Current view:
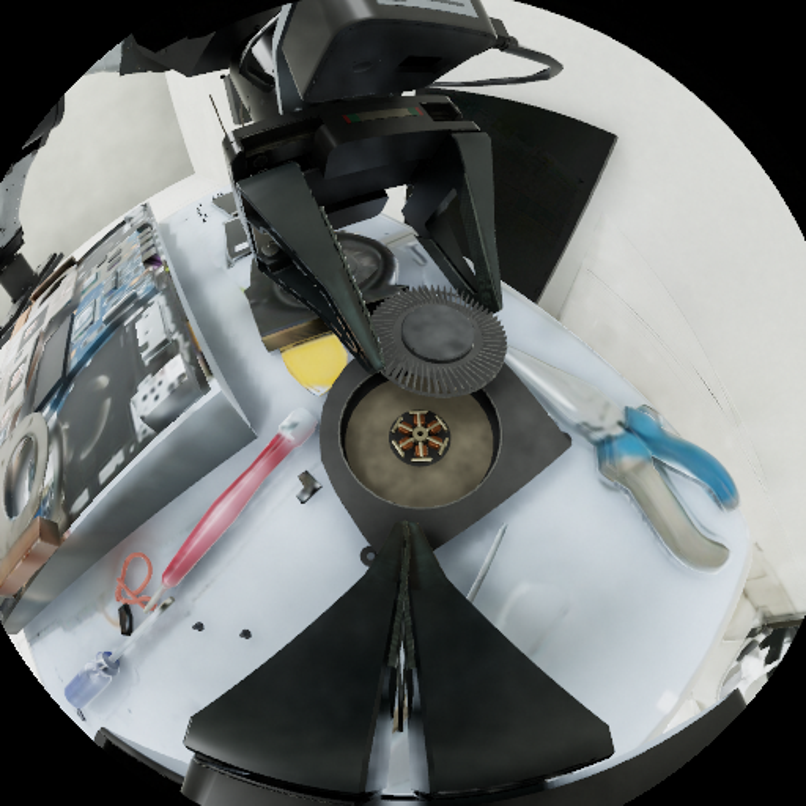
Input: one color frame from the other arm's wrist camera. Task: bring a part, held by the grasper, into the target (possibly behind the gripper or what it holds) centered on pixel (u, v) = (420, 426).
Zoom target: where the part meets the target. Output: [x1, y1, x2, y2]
[220, 190, 620, 590]
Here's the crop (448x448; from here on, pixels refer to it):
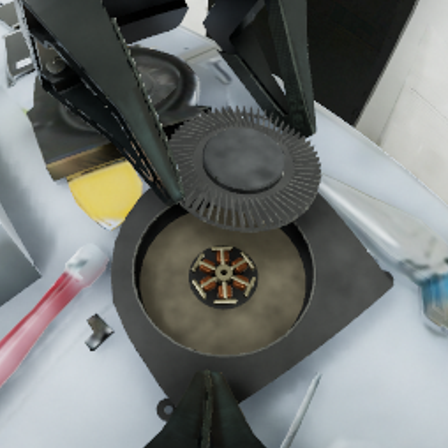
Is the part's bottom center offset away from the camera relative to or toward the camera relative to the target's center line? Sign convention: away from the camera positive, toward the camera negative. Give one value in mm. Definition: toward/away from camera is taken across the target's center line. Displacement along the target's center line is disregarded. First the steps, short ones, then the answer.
Bottom at (243, 164), target at (224, 264)
Gap along the axis ≈ 5.5 mm
Pushed straight in, it lands at (242, 174)
Its miss has a component of 91.8 px away from the camera
Scale that way ≈ 2.32 px/mm
Offset = 91.8 / 2.32 = 39.6 mm
So: +39.6
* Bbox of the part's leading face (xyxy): [164, 113, 319, 232]
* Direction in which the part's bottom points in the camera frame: [-0.01, 0.49, 0.87]
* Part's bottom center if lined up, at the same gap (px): (225, 257)
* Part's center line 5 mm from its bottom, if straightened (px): (244, 155)
